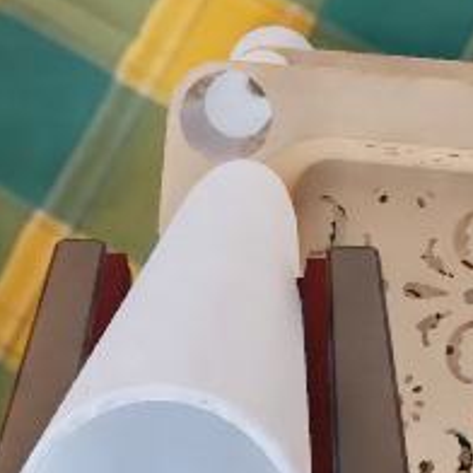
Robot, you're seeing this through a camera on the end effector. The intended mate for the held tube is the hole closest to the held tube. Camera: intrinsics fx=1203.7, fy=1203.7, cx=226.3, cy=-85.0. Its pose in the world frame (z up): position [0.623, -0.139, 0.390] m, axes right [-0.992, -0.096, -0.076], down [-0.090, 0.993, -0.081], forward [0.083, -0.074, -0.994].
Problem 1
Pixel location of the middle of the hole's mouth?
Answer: (225, 117)
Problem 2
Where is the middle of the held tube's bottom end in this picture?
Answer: (242, 208)
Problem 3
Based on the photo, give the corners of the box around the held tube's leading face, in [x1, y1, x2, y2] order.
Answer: [193, 159, 290, 257]
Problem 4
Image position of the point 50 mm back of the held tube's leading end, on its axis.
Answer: (225, 278)
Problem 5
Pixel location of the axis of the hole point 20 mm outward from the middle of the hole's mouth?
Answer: (215, 128)
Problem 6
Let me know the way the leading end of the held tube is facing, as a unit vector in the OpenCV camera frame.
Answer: [0.05, 0.08, 1.00]
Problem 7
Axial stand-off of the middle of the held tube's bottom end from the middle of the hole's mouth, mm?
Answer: Can't tell exactly from nearly end-on: probably 15 to 38 mm. A side view would help.
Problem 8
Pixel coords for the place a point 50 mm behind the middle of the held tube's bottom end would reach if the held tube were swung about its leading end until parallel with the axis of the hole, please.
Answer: (215, 277)
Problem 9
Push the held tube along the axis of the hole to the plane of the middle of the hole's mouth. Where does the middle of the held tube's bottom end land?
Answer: (250, 188)
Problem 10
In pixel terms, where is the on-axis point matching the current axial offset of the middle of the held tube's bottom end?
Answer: (214, 129)
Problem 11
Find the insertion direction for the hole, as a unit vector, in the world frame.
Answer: [0.00, 0.00, -1.00]
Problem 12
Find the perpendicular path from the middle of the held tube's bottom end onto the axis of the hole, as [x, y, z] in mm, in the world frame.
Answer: [5.5, -11.7, 0.0]
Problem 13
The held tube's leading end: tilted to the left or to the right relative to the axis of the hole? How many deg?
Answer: left, 1°
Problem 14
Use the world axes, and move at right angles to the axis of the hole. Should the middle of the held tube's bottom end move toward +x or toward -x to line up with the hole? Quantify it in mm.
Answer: +x, 5.5 mm
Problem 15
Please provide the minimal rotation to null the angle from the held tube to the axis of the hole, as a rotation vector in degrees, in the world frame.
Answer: [0, 1, 0]
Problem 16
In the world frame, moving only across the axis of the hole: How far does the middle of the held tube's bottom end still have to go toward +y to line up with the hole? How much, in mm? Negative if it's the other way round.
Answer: -11.7
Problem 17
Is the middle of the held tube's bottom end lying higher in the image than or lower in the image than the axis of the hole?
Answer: lower
